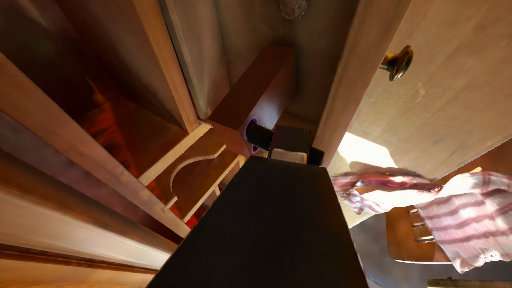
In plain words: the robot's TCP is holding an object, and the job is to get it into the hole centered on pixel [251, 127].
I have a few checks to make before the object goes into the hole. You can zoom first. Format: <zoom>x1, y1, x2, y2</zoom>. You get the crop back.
<zoom>220, 60, 350, 190</zoom>
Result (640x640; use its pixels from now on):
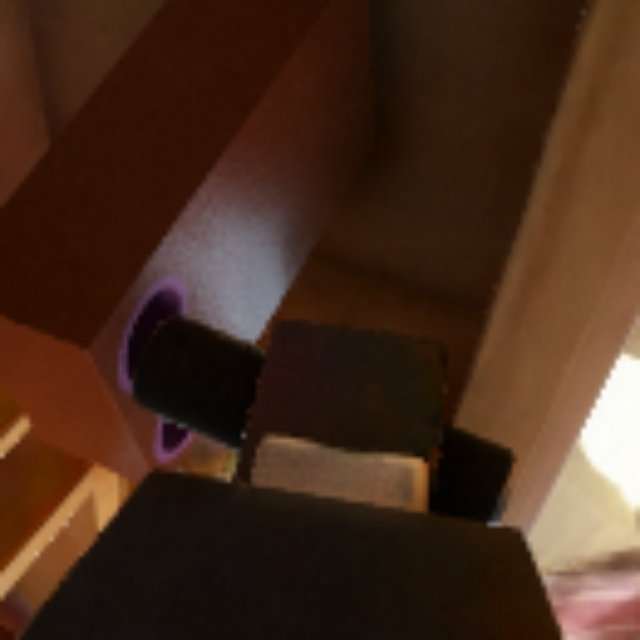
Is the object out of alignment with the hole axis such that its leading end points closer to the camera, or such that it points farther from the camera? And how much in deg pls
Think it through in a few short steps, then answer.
If it were straight, the object would be seen about 63° from end-on
It's seen about 68° from end-on
Its tail end leans 68 - 63 = 5° farther from the camera, so its leading end points closer to the camera
So: Closer, 5°
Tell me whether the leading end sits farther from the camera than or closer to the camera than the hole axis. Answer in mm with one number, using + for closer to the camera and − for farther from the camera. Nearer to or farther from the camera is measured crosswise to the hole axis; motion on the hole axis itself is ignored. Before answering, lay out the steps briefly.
Leading end at (154, 358), hole at (154, 334)
Gap along the axis ≈ 5.6 mm
Pushed straight in, it lands at (121, 345)
Its miss has a component of 26.5 px closer to the camera
Scale that way ≈ 3.21 px/mm
Offset = 26.5 / 3.21 = 8.3 mm
So: 8.3
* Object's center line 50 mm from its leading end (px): (504, 497)
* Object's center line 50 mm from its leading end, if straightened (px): (505, 493)
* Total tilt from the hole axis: 5°
